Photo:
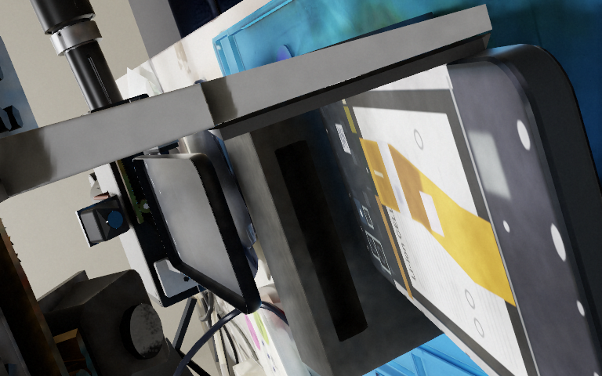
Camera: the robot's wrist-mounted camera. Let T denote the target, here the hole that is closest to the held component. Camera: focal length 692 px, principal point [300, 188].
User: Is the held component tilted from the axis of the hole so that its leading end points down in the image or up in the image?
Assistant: Up

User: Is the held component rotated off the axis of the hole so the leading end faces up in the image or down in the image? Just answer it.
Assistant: Up

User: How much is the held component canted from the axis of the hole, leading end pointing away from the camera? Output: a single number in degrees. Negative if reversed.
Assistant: 11

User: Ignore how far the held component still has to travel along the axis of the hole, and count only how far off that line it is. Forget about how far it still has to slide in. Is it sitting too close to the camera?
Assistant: No

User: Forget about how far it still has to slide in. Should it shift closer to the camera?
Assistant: Yes

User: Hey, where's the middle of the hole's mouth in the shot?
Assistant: [322, 242]

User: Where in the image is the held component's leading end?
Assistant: [349, 171]

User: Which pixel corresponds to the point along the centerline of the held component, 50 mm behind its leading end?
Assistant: [387, 189]

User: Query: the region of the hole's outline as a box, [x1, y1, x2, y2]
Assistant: [273, 138, 368, 342]

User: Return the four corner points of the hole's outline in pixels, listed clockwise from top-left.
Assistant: [273, 150], [305, 138], [368, 328], [339, 342]

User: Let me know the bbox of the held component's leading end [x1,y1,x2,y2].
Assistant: [311, 84, 386, 255]

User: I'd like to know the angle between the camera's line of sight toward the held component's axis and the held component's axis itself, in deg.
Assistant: 14°

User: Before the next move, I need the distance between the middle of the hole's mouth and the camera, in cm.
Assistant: 26.7 cm

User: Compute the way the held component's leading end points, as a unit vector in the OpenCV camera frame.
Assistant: [-0.15, -0.13, 0.98]

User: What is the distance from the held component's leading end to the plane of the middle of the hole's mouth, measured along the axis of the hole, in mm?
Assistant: 11.2 mm

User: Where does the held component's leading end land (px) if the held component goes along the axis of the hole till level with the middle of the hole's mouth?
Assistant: [337, 170]
